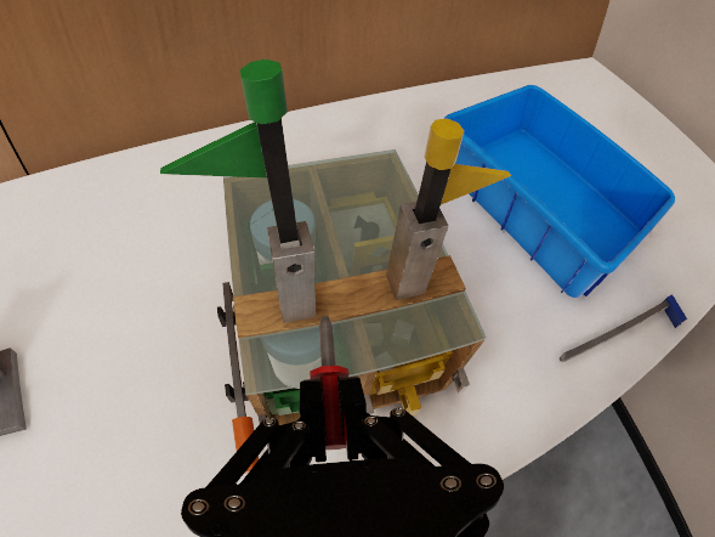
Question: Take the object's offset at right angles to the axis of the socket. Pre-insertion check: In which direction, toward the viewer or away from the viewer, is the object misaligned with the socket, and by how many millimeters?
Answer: Toward the viewer, 1.7 mm
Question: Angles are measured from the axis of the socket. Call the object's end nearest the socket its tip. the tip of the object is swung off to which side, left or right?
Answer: right
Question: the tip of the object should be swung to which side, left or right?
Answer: left
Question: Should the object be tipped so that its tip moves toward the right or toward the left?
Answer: Its tip should move toward the left.
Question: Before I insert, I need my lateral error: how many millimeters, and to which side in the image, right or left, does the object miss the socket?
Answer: 8.8 mm, right
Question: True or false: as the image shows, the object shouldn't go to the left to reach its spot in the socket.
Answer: False
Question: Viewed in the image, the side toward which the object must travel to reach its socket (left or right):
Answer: Left
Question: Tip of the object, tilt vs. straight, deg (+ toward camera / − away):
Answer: -1.6°
